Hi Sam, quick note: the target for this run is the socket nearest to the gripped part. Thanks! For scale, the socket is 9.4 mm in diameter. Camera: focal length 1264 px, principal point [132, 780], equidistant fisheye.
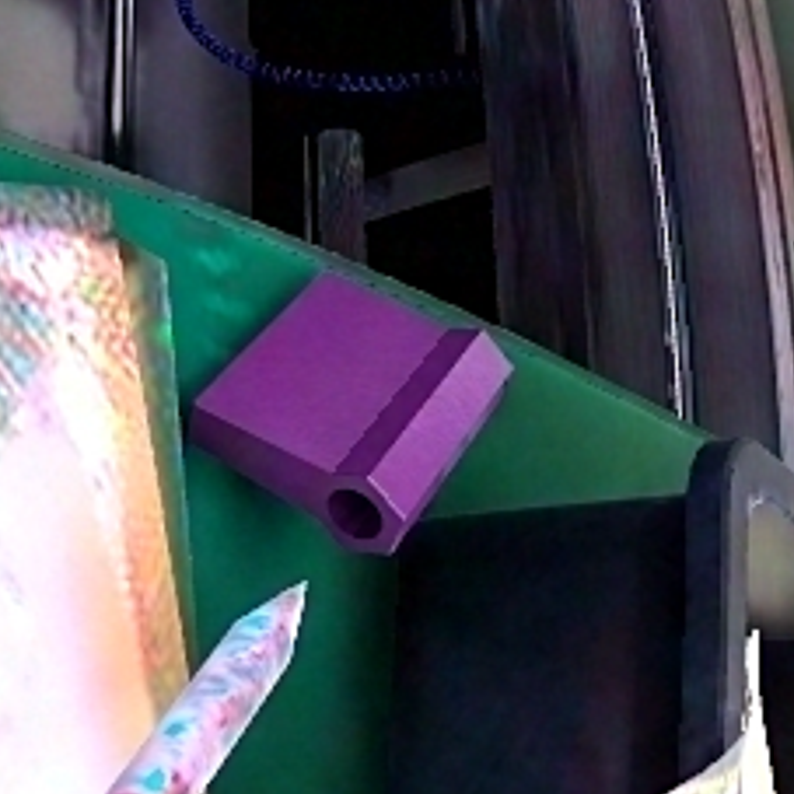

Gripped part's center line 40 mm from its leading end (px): [184, 753]
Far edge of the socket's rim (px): [342, 530]
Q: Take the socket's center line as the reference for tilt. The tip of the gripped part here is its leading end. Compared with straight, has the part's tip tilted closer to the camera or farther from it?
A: Farther from the camera.
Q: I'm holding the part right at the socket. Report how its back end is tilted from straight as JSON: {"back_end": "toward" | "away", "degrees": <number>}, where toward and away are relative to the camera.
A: {"back_end": "toward", "degrees": 16}
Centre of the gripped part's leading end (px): [304, 583]
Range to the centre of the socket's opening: 19.2 cm
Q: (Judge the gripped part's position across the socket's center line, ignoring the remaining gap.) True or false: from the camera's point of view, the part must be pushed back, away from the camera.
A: True
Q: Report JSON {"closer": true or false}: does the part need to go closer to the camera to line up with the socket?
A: {"closer": false}
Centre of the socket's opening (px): [354, 514]
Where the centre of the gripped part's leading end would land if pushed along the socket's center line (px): [374, 490]
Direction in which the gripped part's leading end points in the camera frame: [0.44, -0.59, 0.67]
